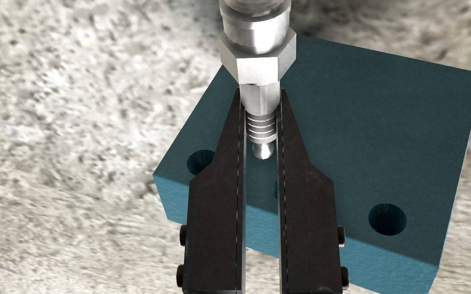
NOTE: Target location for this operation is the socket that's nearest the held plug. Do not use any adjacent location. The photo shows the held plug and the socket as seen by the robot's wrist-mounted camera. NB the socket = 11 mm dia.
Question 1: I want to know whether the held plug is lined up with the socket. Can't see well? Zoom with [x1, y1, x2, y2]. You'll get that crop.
[130, 20, 350, 240]
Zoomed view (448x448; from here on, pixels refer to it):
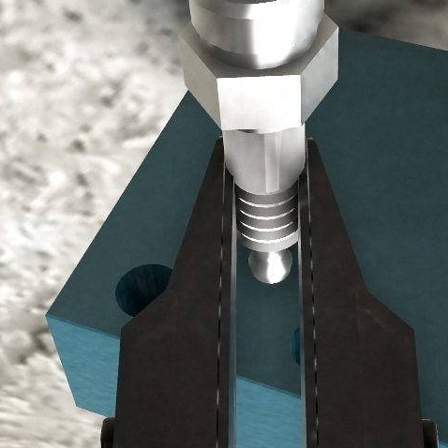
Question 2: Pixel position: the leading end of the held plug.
[271, 268]
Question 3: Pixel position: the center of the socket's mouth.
[326, 345]
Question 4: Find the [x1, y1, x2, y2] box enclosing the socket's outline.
[289, 315, 362, 375]
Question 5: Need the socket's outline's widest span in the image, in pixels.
73 px
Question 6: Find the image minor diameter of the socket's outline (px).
60 px
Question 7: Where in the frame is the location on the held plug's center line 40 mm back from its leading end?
[259, 56]
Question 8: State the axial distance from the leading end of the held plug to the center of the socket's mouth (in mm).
14 mm
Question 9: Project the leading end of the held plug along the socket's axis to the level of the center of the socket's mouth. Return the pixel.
[275, 325]
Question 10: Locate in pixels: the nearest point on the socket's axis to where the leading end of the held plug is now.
[325, 287]
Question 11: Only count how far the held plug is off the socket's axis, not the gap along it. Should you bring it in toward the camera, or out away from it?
In toward the camera
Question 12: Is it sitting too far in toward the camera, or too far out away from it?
Too far out away from it
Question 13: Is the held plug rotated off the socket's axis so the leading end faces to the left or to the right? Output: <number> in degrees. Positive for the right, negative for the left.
-1
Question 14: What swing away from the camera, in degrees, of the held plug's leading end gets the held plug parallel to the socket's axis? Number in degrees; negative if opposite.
1
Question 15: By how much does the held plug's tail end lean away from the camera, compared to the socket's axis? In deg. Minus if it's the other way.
1
